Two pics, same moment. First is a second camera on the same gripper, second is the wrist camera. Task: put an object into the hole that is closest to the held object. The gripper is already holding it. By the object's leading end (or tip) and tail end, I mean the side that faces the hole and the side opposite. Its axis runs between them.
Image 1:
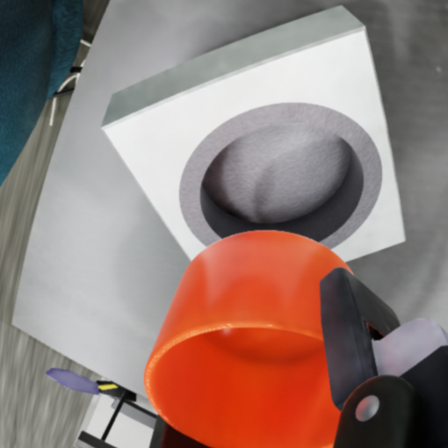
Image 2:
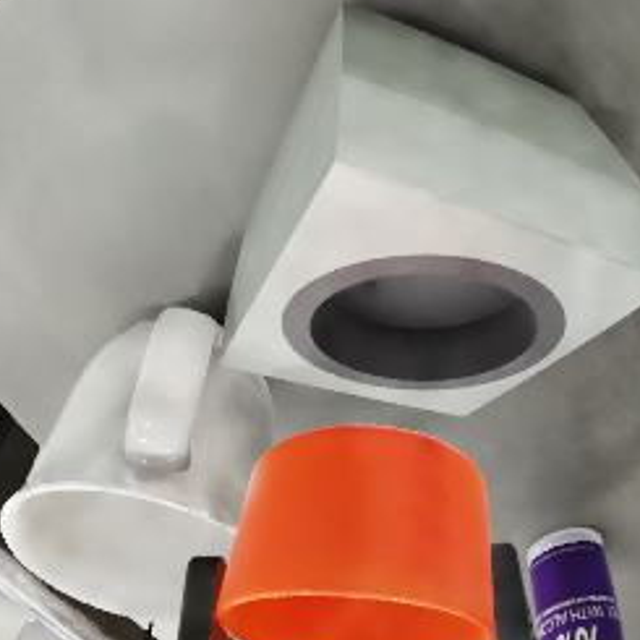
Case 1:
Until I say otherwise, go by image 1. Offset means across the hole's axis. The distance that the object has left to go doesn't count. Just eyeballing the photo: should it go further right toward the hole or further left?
It should go further right.

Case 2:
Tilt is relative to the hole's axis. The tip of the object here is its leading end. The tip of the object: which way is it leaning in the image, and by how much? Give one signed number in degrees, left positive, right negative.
-9.2°

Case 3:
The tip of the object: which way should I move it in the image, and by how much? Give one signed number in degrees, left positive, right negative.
9.2°

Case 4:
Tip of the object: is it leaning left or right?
Right.

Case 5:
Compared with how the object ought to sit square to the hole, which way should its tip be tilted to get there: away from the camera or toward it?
Toward it

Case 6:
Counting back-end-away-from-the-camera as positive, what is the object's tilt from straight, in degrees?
-12.6 degrees

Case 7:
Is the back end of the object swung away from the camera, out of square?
No

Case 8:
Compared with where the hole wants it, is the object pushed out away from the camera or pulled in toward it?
Pushed out

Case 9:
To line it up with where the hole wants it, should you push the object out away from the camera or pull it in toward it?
Pull in

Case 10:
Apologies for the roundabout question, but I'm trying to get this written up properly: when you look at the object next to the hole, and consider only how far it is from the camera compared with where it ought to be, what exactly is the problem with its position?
It's too far from the camera
